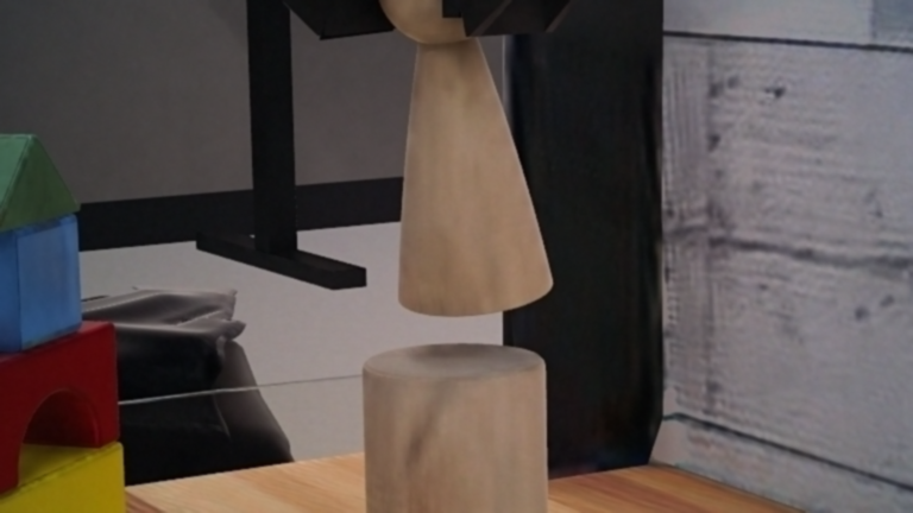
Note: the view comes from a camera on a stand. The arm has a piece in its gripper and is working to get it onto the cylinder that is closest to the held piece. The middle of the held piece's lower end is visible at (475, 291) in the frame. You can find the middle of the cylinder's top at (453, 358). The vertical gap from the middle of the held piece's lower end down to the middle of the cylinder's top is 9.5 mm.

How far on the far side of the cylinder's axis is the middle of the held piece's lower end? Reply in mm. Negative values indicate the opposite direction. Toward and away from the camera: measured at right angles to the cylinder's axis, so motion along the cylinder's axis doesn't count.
6.9
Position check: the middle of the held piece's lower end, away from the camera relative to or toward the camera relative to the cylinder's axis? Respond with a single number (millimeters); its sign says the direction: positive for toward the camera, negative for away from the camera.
-6.9
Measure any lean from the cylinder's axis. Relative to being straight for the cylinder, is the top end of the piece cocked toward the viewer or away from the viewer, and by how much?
Toward the viewer, 8.5°
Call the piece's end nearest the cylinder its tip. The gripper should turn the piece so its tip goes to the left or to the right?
So the tip goes to the left.
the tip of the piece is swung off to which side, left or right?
right
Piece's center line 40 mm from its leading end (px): (448, 46)
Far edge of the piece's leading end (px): (473, 268)
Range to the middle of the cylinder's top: 36.9 cm
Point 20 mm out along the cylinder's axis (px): (450, 232)
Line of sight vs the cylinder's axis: 79.0 degrees
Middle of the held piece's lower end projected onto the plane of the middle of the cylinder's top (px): (476, 349)
